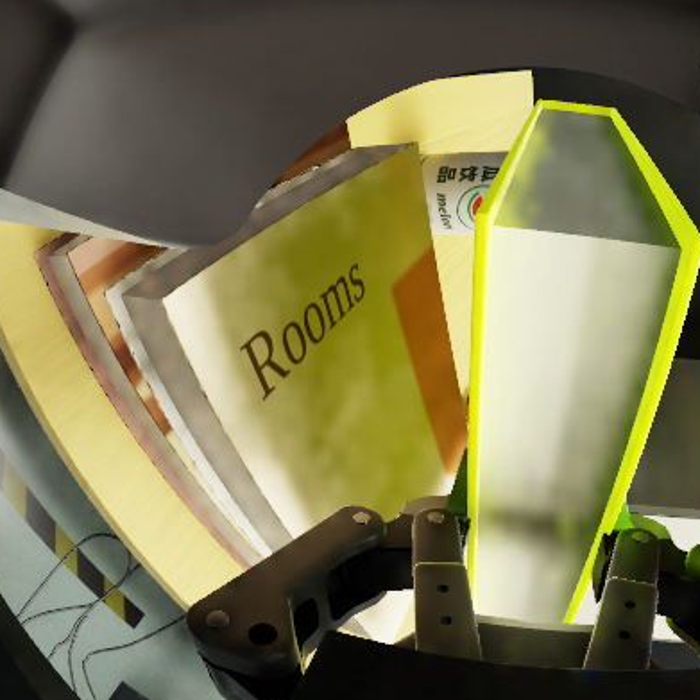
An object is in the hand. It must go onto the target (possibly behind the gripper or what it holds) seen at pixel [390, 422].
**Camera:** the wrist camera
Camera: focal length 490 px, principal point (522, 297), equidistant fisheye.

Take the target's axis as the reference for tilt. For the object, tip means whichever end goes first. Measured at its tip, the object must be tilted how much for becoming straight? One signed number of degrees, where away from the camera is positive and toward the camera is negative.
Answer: +13°
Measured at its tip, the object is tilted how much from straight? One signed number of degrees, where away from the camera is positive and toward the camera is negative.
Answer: -13°
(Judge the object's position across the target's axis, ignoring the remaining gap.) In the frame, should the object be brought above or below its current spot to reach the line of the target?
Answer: Below
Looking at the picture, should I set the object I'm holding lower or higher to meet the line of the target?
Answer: lower
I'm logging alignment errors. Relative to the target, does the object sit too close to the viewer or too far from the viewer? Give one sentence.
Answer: It sits too close to the viewer.
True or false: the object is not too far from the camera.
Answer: True
